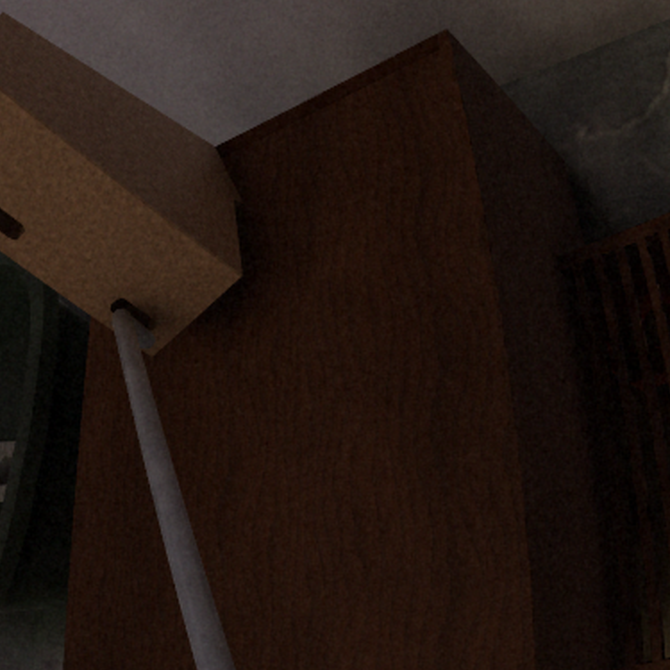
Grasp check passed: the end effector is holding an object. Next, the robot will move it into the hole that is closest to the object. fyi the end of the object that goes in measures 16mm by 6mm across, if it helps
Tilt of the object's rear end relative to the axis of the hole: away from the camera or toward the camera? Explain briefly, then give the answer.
Leading end at [132, 325]
50 mm back along its center line: [155, 409]
If it were straight, that would be at [123, 433]
The difference has a component of 23.0 px toward the camera
At about 2.61 px/mm, that's 23.0 / 2.61 = 8.8 mm
Its rear end leans asin(8.8 / 50) = 10° that way, so its leading end points away from the camera
Final answer: Toward
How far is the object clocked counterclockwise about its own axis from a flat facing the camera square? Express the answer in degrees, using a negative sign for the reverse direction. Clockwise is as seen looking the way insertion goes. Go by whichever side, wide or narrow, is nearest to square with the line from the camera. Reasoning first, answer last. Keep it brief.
Across its leading end, its midline runs from [125, 331] to [138, 319]
Square to the camera, that would run from [123, 328] to [141, 323]
So it's rolled about 33° counterclockwise
Final answer: 33
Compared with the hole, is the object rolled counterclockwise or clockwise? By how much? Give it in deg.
5 deg clockwise
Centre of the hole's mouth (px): [133, 316]
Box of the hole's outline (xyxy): [110, 298, 156, 333]
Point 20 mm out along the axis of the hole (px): [130, 353]
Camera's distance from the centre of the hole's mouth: 26.7 cm
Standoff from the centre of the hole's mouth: 5.4 mm
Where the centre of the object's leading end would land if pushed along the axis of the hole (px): [133, 316]
